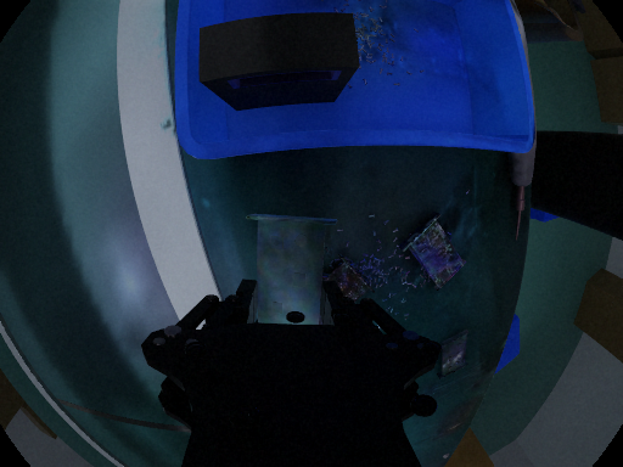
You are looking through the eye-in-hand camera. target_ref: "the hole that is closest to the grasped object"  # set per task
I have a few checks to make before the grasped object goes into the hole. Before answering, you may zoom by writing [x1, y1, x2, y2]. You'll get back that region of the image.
[90, 0, 450, 360]
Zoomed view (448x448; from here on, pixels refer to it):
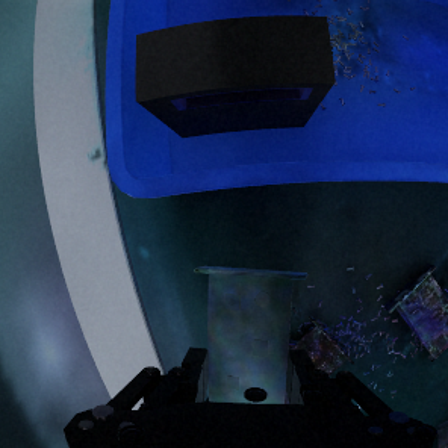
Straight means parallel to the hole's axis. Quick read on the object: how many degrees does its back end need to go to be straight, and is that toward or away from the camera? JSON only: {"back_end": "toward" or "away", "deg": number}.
{"back_end": "away", "deg": 7.0}
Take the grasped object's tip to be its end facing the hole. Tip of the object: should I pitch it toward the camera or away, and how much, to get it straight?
Toward, 7.0°
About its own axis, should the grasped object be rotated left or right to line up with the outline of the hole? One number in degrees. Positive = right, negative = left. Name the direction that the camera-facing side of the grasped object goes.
+12.1
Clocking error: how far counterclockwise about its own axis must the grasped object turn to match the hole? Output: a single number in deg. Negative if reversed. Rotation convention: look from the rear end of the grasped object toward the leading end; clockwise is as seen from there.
-12.1
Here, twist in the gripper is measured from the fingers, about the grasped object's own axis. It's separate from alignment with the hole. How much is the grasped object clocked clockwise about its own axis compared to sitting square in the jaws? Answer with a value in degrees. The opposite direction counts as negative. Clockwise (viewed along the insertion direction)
-14.4
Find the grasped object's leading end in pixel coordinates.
(251, 270)
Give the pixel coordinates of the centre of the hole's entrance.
(241, 97)
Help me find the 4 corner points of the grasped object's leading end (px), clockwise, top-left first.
(193, 267), (203, 265), (308, 272), (306, 275)
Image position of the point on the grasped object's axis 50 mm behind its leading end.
(247, 384)
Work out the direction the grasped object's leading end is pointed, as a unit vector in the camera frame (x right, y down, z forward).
[0.05, -0.99, -0.16]
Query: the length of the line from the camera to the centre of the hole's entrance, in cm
12.9 cm
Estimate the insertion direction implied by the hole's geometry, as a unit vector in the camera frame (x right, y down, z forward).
[-0.07, -0.95, -0.29]
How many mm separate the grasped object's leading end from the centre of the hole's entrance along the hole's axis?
70 mm
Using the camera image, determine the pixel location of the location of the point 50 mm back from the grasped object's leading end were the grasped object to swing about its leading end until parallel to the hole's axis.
(262, 377)
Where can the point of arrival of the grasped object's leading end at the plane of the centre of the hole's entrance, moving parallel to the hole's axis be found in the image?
(237, 97)
